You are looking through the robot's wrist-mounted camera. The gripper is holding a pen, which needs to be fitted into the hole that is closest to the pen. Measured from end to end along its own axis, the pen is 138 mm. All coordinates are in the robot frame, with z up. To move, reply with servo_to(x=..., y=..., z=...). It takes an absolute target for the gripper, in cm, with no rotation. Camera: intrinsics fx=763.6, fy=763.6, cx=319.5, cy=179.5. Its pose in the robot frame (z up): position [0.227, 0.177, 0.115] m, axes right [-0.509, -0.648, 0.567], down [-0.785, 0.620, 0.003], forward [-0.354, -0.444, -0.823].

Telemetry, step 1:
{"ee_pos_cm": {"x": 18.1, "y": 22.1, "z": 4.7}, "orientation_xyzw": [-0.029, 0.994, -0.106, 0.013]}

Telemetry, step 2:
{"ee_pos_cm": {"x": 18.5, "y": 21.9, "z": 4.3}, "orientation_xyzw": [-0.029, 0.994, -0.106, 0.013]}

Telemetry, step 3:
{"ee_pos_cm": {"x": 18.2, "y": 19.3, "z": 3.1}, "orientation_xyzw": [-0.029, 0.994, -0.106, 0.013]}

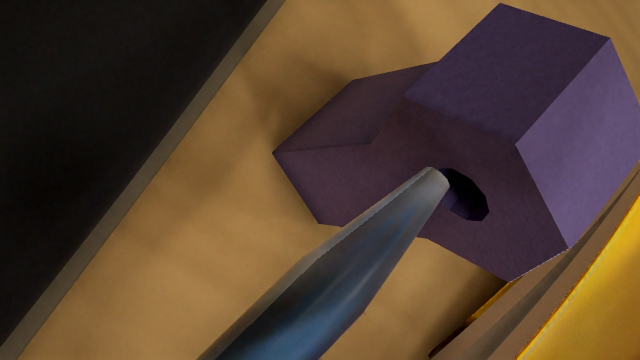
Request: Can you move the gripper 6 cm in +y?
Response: servo_to(x=18.2, y=25.3, z=3.1)
